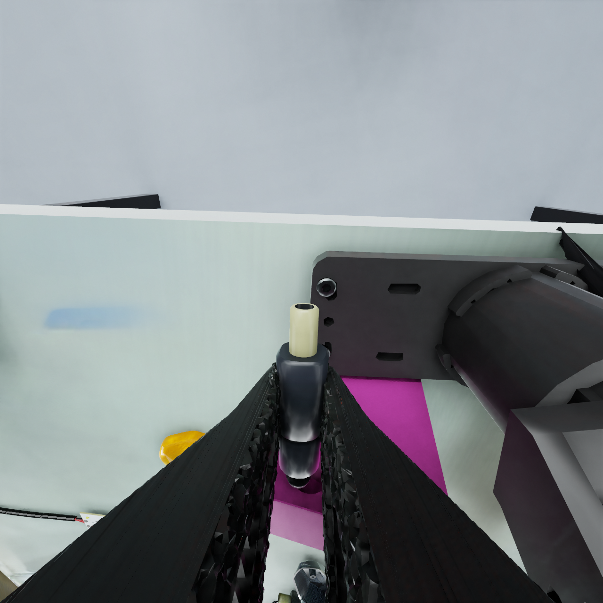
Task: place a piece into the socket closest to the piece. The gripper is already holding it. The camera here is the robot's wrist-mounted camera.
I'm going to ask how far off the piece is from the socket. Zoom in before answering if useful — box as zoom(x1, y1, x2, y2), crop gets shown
zoom(220, 310, 460, 550)
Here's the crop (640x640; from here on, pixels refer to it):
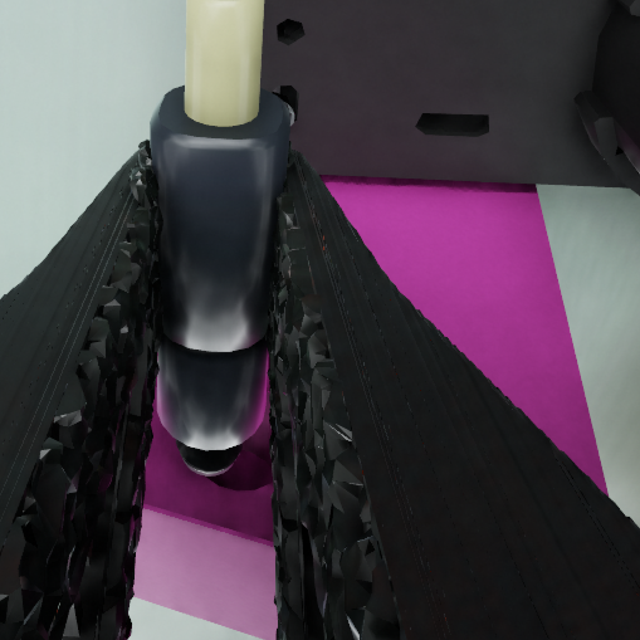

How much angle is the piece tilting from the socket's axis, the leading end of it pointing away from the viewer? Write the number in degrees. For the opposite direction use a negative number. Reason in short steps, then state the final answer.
Leading end at [209, 450]
50 mm back along its center line: [220, 128]
If it were straight, that would be at [225, 168]
The difference has a component of 43.9 px away from the viewer
At about 5.53 px/mm, that's 43.9 / 5.53 = 7.9 mm
Its tail end leans asin(7.9 / 50) = 9° that way, so its leading end points toward the viewer
So: -9

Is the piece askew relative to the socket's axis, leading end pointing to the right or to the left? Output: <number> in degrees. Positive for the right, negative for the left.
1

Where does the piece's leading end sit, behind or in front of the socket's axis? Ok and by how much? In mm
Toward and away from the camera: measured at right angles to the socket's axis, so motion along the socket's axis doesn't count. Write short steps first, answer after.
Leading end at [209, 450], socket at [239, 433]
Gap along the axis ≈ 2.7 mm
Pushed straight in, it lands at [208, 461]
Its miss has a component of 32.0 px toward the viewer
Scale that way ≈ 7.03 px/mm
Offset = 32.0 / 7.03 = 4.6 mm
So: 4.6 mm in front
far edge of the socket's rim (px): [242, 382]
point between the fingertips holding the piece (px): [219, 178]
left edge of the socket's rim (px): [185, 427]
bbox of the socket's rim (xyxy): [185, 382, 294, 491]
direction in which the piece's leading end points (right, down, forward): [-0.03, 0.96, 0.27]
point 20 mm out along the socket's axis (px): [247, 339]
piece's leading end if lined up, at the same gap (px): [240, 421]
